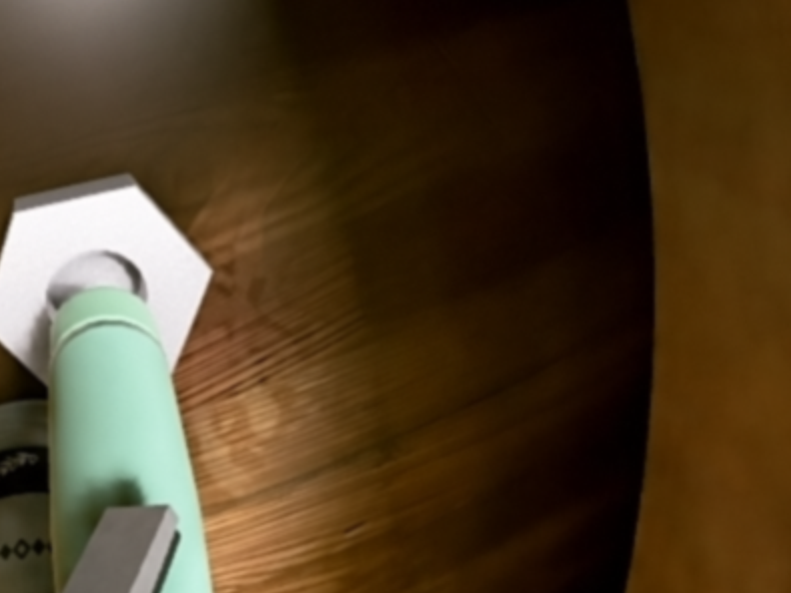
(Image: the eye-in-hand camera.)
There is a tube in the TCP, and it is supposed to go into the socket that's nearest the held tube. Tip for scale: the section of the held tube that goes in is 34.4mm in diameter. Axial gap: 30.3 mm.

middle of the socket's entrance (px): (96, 298)
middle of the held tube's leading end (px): (103, 331)
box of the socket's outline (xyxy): [45, 249, 147, 344]
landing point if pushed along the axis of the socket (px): (96, 297)
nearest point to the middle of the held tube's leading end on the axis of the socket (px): (104, 332)
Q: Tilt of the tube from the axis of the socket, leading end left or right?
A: right
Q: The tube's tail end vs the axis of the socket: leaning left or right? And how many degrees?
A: left, 3 degrees
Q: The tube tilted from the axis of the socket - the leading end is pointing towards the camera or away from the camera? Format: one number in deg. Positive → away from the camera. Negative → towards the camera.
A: -3
